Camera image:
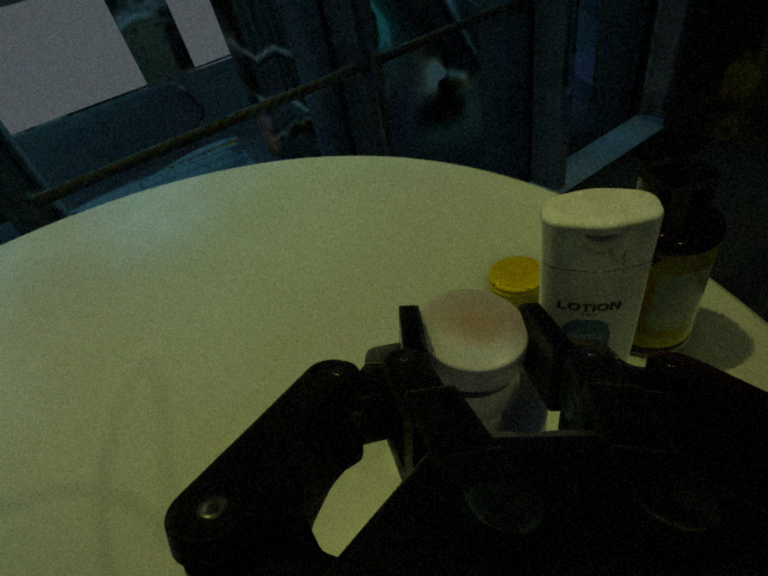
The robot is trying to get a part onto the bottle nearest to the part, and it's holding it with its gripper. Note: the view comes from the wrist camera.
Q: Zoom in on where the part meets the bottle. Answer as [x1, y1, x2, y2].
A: [380, 290, 540, 450]
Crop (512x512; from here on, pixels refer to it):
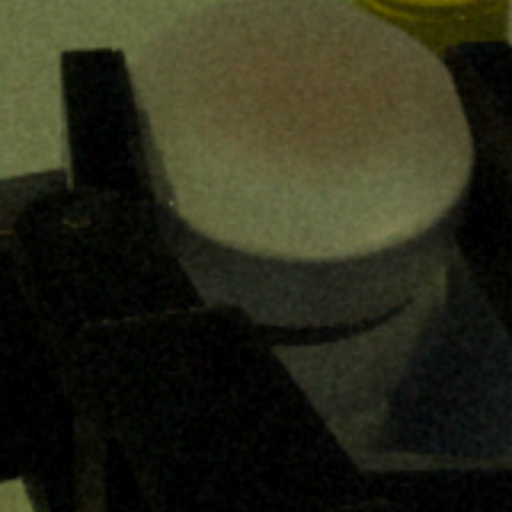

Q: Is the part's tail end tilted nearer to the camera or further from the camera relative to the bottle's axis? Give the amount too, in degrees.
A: Nearer, 1°
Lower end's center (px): [284, 185]
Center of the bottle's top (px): [293, 223]
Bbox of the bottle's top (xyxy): [147, 117, 442, 345]
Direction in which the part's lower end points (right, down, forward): [0.04, 0.74, 0.68]
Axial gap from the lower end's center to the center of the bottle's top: 7 mm
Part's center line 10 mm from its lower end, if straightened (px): [277, 126]
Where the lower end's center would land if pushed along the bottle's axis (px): [289, 222]
